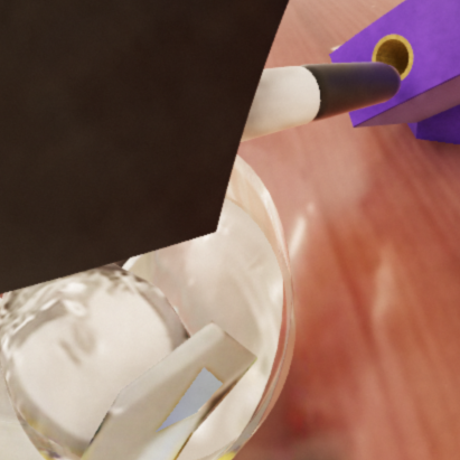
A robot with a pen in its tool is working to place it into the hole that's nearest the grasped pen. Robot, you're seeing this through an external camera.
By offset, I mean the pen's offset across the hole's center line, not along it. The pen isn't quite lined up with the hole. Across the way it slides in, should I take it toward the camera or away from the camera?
away

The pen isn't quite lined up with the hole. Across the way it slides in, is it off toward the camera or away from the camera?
toward

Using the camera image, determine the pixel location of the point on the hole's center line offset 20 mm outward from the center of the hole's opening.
(337, 49)

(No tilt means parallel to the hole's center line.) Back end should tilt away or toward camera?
away

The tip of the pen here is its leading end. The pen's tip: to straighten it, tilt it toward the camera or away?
Toward, by 6°.

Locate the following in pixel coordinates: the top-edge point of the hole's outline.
(394, 38)

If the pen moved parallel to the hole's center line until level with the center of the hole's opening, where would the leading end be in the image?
(405, 82)

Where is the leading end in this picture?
(388, 81)

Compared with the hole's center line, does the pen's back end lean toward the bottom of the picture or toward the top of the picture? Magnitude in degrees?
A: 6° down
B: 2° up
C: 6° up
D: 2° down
A

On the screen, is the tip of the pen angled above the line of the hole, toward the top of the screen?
Yes

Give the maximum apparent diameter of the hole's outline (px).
40 px

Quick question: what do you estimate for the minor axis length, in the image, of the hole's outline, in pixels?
33 px

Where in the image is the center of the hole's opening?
(391, 58)

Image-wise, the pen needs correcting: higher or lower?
Higher

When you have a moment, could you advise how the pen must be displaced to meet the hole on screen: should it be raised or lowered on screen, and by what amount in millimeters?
Raised, 5.6 mm
